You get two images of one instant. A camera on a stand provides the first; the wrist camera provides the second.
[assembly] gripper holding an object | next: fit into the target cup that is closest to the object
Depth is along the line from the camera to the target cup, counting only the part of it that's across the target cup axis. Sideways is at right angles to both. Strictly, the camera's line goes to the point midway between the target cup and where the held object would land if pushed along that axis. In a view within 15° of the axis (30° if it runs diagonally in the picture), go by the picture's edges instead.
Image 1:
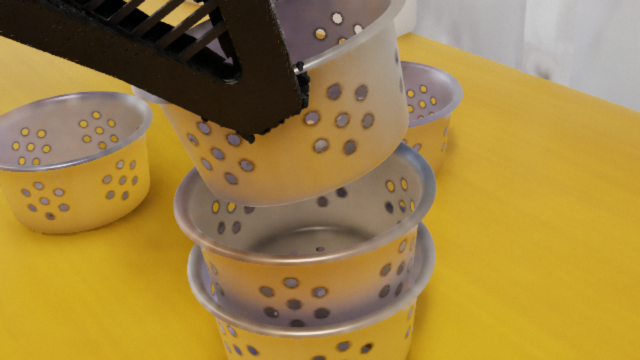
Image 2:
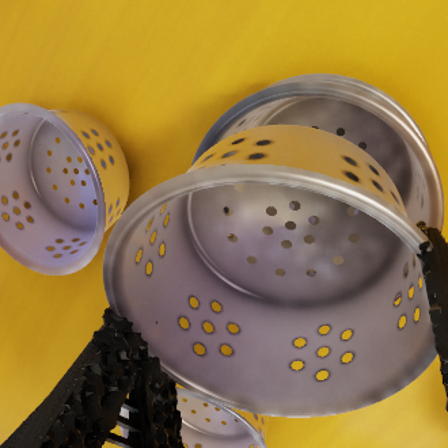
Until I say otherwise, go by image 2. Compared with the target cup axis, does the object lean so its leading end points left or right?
Left

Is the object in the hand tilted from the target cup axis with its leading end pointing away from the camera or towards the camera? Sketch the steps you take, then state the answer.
Leading end at (290, 224)
30 mm back along its center line: (274, 303)
If it were straight, that would be at (264, 277)
The difference has a component of 22.1 px away from the camera
At about 3.9 px/mm, that's 22.1 / 3.9 = 5.7 mm
Its tail end leans asin(5.7 / 30) = 11° that way, so its leading end points towards the camera
Answer: Towards

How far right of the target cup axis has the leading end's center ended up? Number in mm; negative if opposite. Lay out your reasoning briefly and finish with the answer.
Leading end at (290, 224), target cup at (310, 215)
Gap along the axis ≈ 8.7 mm
Pushed straight in, it lands at (296, 213)
Its miss has a component of 14.1 px left
Scale that way ≈ 3.58 px/mm
Offset = 14.1 / 3.58 = 3.9 mm
Answer: -3.9
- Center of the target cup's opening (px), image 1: (303, 182)
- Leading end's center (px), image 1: (307, 149)
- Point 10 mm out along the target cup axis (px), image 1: (300, 151)
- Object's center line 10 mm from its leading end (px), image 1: (296, 118)
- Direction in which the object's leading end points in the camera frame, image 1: [0.30, 0.83, 0.46]
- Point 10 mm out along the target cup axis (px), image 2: (305, 229)
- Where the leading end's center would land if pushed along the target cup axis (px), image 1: (310, 176)

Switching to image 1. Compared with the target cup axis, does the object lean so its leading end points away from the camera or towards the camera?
Towards

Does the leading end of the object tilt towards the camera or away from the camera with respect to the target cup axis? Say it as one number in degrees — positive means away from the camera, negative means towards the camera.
-2
